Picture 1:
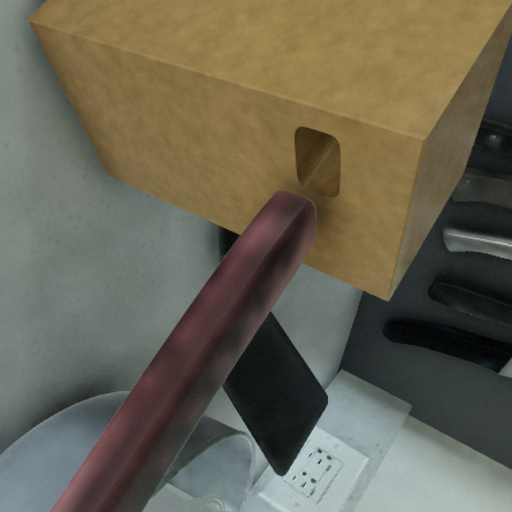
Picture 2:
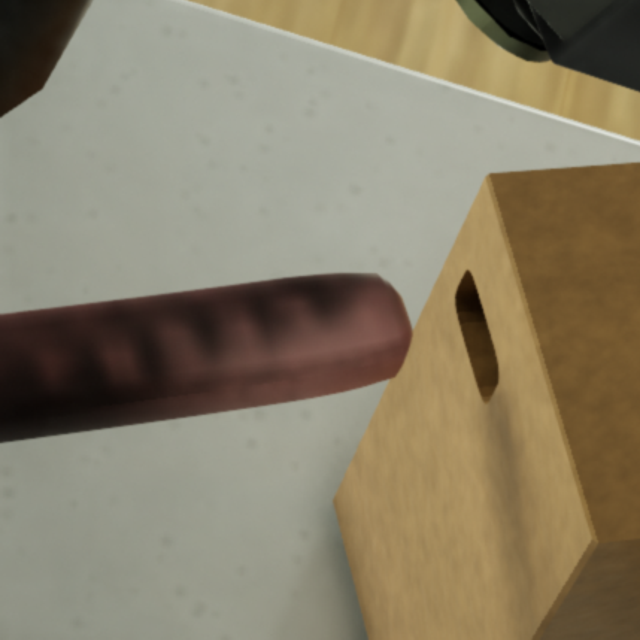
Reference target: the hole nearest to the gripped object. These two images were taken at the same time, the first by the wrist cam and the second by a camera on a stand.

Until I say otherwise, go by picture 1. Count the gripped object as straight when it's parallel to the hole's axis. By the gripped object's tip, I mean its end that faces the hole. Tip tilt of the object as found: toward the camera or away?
As found, the tip is tilted 4° toward the camera.
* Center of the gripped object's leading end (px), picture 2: (403, 320)
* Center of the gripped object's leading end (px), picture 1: (303, 206)
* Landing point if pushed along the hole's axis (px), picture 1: (332, 163)
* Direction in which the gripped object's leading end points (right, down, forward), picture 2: [0.91, -0.16, 0.38]
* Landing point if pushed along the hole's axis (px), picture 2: (479, 313)
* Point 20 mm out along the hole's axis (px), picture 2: (356, 347)
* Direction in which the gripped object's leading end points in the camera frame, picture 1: [0.58, -0.79, 0.22]
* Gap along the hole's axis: 12.7 mm
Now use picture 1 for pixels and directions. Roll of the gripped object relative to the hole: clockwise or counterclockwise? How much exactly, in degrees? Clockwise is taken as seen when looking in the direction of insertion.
0 degrees
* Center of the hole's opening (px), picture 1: (317, 164)
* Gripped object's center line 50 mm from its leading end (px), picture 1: (164, 407)
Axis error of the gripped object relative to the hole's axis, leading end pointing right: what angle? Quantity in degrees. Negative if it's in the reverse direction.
0
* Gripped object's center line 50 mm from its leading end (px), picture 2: (93, 373)
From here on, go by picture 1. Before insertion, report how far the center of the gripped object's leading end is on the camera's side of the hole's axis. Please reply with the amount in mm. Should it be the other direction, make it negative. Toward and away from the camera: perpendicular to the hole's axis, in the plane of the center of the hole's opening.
+3.3
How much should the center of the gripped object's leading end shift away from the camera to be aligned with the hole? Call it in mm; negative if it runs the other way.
+3.3
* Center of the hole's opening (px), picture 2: (476, 336)
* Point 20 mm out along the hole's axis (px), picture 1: (270, 230)
